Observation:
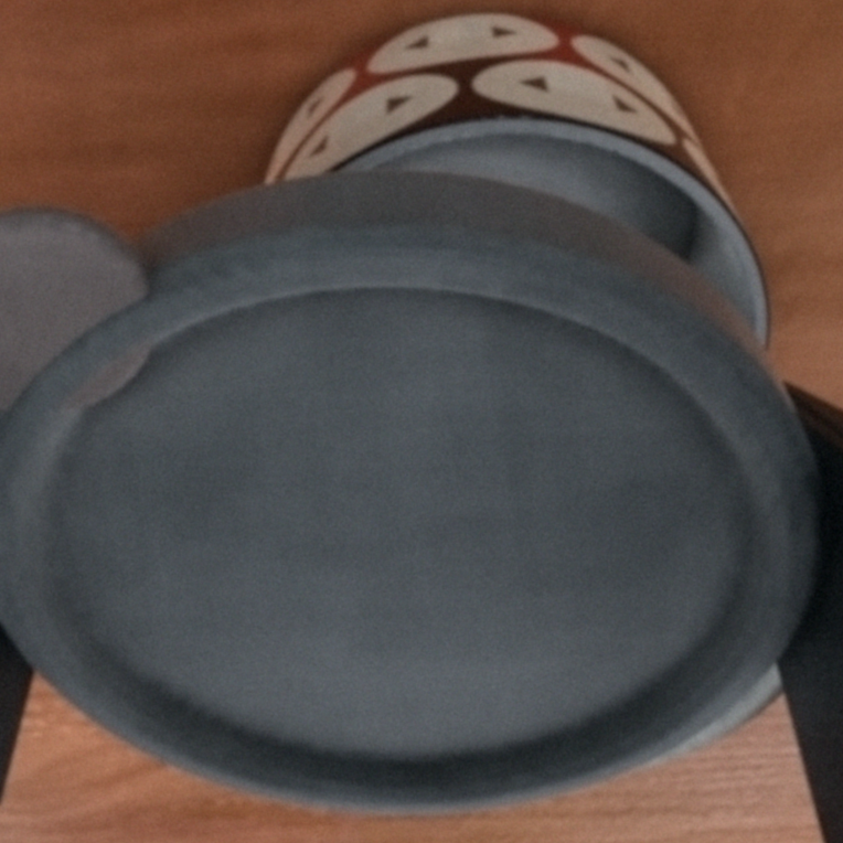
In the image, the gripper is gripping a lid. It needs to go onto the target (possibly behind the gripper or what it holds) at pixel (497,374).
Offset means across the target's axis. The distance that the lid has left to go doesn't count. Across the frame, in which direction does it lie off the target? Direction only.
left
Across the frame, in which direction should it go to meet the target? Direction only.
right
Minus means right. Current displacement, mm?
10.5 mm
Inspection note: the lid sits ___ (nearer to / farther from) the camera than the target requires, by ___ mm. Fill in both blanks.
Nearer to, 8.5 mm
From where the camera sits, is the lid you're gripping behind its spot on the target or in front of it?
In front
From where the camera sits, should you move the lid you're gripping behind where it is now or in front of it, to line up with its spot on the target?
Behind
